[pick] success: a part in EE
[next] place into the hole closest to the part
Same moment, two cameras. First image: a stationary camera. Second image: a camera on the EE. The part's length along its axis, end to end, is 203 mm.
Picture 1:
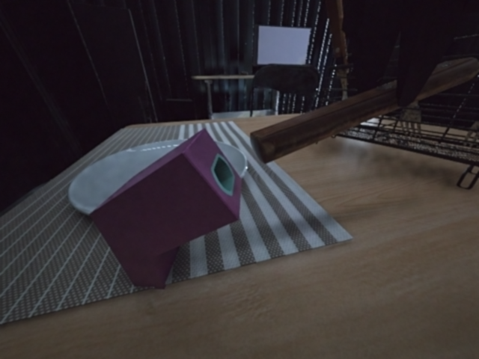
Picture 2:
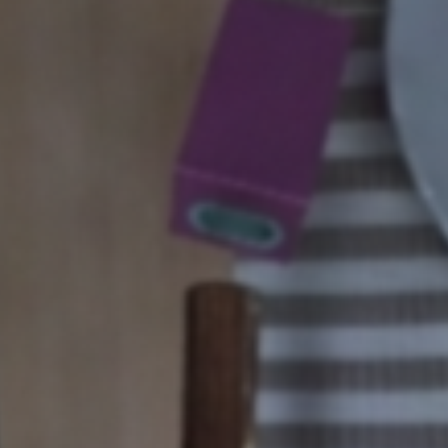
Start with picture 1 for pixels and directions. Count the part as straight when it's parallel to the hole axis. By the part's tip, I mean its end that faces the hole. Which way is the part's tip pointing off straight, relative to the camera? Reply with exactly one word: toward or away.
toward

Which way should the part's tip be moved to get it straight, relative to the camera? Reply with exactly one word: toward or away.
away

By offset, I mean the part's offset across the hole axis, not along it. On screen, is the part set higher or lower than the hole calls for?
higher

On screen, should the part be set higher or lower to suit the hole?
lower

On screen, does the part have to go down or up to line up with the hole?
Down

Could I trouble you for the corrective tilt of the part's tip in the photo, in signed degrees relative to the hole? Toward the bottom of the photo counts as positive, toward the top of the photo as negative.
+9°

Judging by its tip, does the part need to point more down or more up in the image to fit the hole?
down
